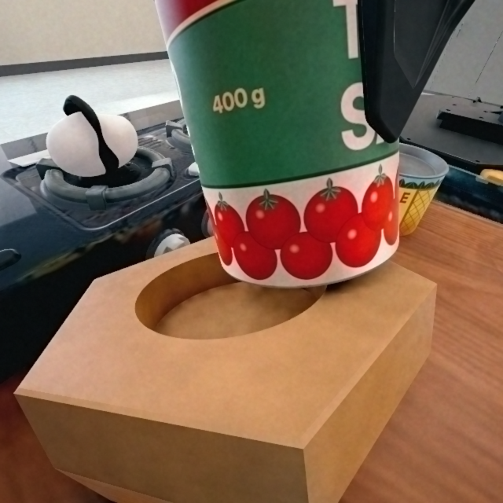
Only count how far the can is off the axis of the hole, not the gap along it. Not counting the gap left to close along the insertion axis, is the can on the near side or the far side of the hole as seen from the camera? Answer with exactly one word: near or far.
far

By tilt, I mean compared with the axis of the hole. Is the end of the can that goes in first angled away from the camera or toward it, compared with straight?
away

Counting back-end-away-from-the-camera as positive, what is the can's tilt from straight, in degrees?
-2.3 degrees

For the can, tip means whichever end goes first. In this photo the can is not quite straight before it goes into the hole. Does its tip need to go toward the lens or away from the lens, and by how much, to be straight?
Toward the lens, 2.3°

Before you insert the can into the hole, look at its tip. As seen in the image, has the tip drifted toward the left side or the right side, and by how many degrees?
The right side, 3.1 degrees

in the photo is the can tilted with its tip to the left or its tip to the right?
right

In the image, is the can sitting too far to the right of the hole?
Yes
